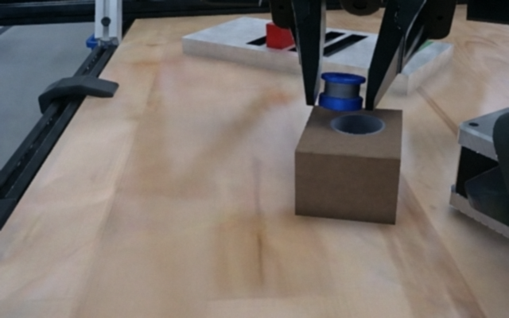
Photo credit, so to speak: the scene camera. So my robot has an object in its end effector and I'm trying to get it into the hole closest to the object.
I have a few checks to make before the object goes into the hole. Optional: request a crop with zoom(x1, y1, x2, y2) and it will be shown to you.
zoom(270, 30, 420, 180)
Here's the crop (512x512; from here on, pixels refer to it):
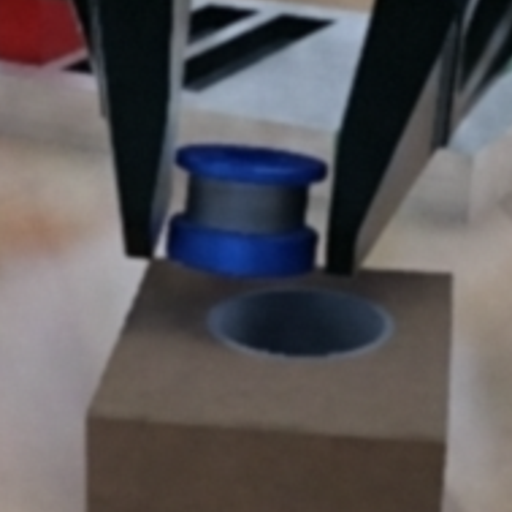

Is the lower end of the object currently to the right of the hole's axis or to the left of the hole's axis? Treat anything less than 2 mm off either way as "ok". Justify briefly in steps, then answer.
Lower end at (239, 261), hole at (299, 322)
Gap along the axis ≈ 7.4 mm
Pushed straight in, it lands at (237, 312)
Its miss has a component of 62.4 px to the left
Scale that way ≈ 7.57 px/mm
Offset = 62.4 / 7.57 = 8.2 mm
Answer: Left

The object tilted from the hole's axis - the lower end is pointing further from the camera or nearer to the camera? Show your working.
If it were straight, the object would be seen about 69° from end-on
It's seen about 79° from end-on
Its top leans 79 - 69 = 10° further from the camera, so its lower end points nearer to the camera
Answer: Nearer

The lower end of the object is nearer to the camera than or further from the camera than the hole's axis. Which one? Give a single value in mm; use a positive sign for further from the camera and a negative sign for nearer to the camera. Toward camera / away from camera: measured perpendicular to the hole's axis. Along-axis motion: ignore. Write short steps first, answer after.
Lower end at (239, 261), hole at (299, 322)
Gap along the axis ≈ 7.4 mm
Pushed straight in, it lands at (237, 312)
Its miss has a component of 7.1 px further from the camera
Scale that way ≈ 2.93 px/mm
Offset = 7.1 / 2.93 = 2.4 mm
Answer: 2.4

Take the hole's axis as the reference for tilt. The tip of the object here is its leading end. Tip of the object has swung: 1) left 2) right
1

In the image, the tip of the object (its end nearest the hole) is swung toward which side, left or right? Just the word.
left
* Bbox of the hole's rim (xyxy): [215, 290, 385, 356]
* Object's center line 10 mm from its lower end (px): (248, 186)
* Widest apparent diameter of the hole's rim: 171 px
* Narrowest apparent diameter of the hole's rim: 66 px
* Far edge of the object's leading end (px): (239, 247)
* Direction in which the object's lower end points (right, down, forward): [-0.08, 0.95, 0.29]
